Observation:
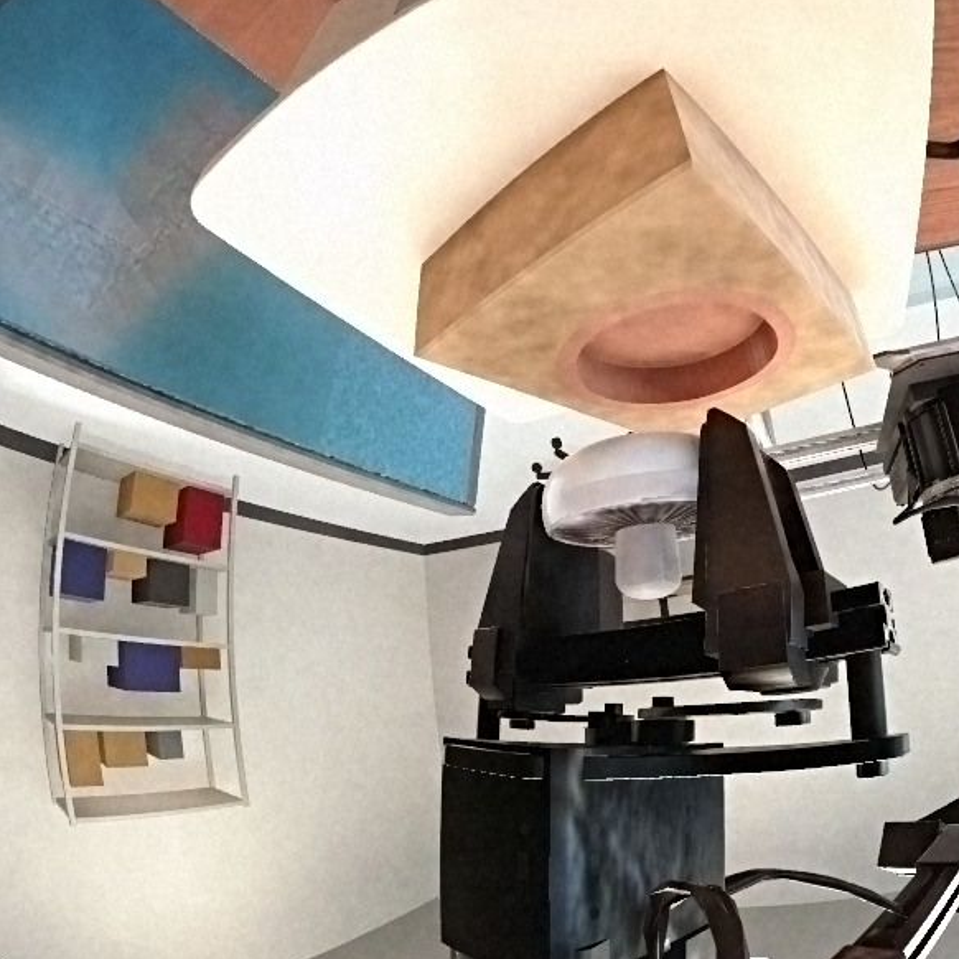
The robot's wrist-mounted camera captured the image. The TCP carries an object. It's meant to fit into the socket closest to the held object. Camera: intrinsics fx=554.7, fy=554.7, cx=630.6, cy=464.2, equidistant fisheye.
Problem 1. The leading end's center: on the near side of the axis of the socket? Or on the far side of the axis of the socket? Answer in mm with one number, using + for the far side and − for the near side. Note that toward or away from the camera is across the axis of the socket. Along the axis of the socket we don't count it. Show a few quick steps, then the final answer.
Leading end at (640, 455), socket at (678, 360)
Gap along the axis ≈ 19.5 mm
Pushed straight in, it lands at (630, 381)
Its miss has a component of 13.3 px to the far side
Scale that way ≈ 1.9 px/mm
Offset = 13.3 / 1.9 = 7.0 mm
So: +7.0

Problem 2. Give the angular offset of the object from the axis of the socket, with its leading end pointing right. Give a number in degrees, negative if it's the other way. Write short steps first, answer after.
Leading end at (640, 455)
30 mm back along its center line: (656, 584)
If it were straight, that would be at (657, 584)
The difference has a component of 1.2 px left
At about 4.56 px/mm, that's 1.2 / 4.56 = 0.3 mm
Its rear end leans asin(0.3 / 30) = 1° that way, so its leading end points right
So: +1
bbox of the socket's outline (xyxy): [575, 301, 777, 403]
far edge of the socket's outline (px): (681, 402)
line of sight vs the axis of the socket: 62°
